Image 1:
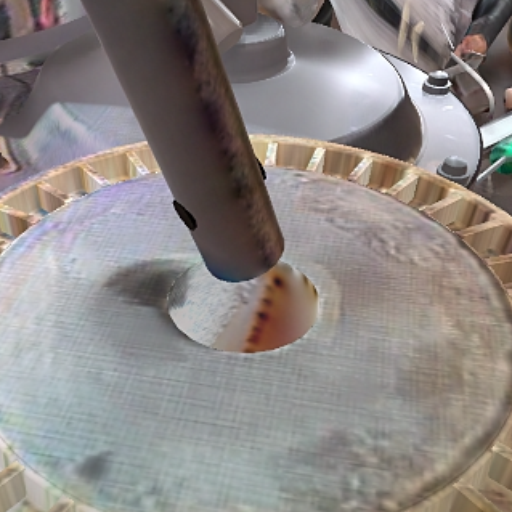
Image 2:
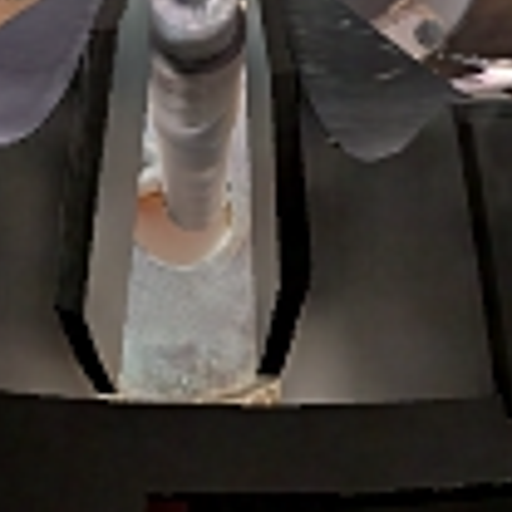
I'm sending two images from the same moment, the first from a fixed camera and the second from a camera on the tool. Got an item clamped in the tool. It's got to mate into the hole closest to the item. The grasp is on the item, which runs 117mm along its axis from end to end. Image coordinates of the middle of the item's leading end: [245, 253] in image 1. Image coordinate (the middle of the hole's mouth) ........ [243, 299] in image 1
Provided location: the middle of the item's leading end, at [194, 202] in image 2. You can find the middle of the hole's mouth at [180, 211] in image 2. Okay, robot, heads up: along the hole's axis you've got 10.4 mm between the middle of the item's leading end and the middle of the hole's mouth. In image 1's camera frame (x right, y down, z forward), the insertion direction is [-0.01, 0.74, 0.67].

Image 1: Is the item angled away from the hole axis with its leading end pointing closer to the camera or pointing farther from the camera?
Farther
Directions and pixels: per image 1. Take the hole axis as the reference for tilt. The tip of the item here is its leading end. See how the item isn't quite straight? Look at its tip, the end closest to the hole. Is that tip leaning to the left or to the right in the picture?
Right
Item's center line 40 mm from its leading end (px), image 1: [157, 38]
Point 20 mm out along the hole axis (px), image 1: [247, 204]
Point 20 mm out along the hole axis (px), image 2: [208, 193]
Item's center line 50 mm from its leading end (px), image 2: [194, 140]
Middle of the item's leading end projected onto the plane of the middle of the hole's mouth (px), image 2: [180, 212]
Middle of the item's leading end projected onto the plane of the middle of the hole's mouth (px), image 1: [243, 300]
